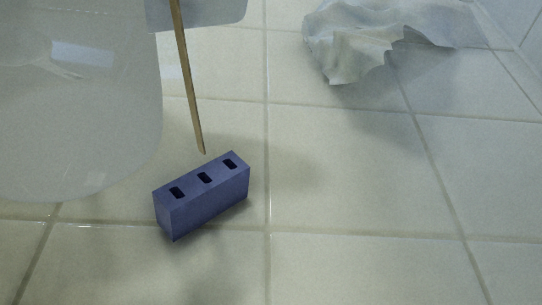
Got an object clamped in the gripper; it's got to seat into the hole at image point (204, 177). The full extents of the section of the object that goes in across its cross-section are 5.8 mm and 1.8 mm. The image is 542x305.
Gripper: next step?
Tilt the object's tail end 4.9 degrees right and 3.8 degrees away from the camera, pivoting on its leading end. Shift the object 6 mm toward the camera. Then push it straight in.

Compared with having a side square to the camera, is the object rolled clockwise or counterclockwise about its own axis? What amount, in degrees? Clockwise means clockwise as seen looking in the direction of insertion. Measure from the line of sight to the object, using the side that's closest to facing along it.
Unclear from this view: somewhere between 12.0 degrees counterclockwise and 40.0 degrees counterclockwise. A closer look or another angle would help.

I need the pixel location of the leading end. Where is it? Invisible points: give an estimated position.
(202, 152)

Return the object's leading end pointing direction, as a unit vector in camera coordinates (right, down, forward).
[-0.03, 0.66, 0.75]

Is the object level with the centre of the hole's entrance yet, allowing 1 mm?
no

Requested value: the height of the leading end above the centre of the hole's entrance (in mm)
12 mm

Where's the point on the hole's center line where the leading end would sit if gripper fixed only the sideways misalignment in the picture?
(204, 161)

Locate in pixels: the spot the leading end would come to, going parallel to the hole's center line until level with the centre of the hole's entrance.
(202, 168)
